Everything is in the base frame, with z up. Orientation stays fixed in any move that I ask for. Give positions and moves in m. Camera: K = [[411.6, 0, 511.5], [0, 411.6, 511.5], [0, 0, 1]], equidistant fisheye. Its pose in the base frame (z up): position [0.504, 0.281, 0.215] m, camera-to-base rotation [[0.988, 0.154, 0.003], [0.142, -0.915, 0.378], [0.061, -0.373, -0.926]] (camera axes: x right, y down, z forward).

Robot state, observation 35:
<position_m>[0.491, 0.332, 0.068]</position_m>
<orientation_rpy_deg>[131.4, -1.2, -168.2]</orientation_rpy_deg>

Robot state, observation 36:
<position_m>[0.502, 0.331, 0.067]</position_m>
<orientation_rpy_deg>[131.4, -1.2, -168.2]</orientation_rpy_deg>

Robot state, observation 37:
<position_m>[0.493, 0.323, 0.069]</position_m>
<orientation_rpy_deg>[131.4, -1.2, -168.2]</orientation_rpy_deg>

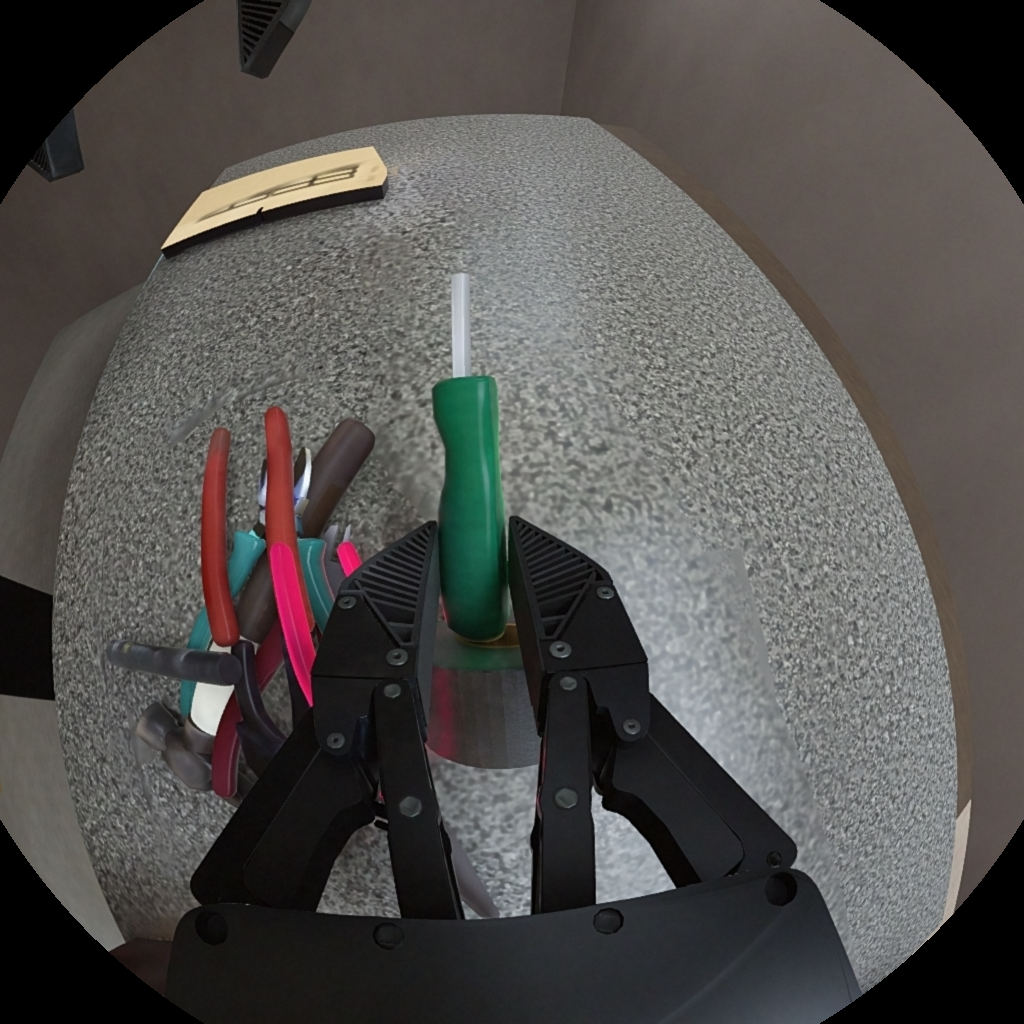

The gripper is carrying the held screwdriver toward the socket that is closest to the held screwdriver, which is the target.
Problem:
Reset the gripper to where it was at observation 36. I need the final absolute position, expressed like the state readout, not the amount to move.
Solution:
[0.502, 0.331, 0.067]
